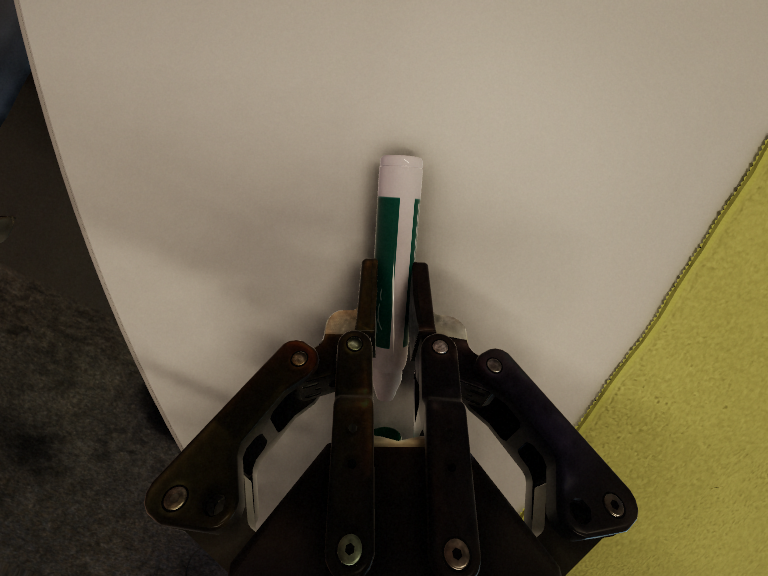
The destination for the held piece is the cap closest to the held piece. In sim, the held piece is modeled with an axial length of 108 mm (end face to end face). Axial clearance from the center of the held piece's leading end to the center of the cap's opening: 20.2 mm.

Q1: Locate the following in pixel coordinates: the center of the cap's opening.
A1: (384, 436)
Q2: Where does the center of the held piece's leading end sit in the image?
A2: (385, 397)
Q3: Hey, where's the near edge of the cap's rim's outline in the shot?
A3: (384, 446)
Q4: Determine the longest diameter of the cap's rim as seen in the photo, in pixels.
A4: 30 px
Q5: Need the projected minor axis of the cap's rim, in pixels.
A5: 19 px
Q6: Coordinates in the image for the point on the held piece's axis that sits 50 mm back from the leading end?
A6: (392, 296)
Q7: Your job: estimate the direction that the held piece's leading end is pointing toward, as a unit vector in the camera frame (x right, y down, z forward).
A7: [-0.06, 0.97, 0.24]
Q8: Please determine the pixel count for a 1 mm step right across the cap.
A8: 2.1
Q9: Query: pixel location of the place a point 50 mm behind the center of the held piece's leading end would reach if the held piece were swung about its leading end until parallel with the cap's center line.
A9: (385, 295)
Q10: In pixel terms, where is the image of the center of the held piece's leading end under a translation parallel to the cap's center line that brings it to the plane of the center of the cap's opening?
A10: (384, 434)
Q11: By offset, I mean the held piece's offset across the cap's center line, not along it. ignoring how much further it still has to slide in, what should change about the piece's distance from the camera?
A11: make it closer
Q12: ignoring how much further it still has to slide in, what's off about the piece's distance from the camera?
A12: it's too far
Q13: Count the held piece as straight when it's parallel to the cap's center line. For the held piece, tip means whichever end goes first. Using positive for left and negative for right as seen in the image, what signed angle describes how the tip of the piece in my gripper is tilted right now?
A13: 3.3°
